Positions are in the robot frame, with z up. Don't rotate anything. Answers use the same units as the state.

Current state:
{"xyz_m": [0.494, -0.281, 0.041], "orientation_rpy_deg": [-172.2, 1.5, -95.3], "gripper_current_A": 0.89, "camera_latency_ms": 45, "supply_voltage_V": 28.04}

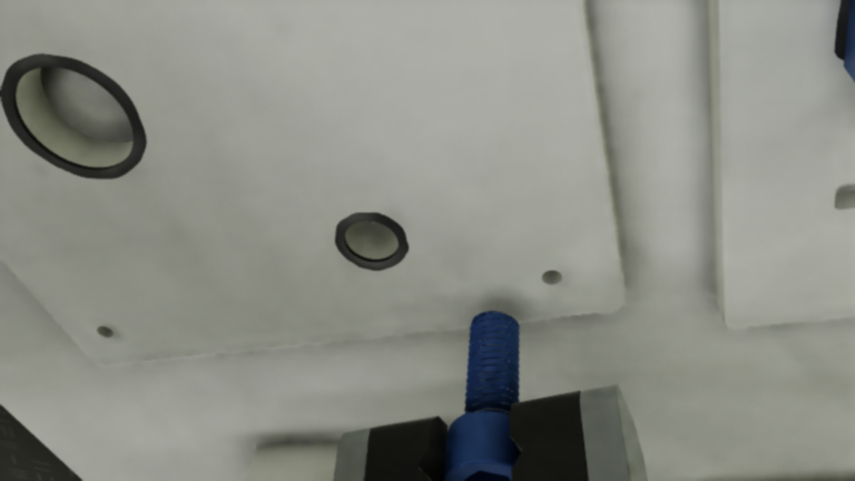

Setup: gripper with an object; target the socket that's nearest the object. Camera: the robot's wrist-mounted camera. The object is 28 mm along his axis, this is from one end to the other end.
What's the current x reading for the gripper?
0.494
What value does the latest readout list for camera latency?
45 ms
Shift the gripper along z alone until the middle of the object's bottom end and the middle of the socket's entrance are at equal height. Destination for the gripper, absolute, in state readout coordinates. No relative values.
[0.494, -0.281, 0.034]
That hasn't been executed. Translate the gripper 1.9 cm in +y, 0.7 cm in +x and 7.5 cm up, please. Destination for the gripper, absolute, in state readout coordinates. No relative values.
[0.501, -0.262, 0.116]
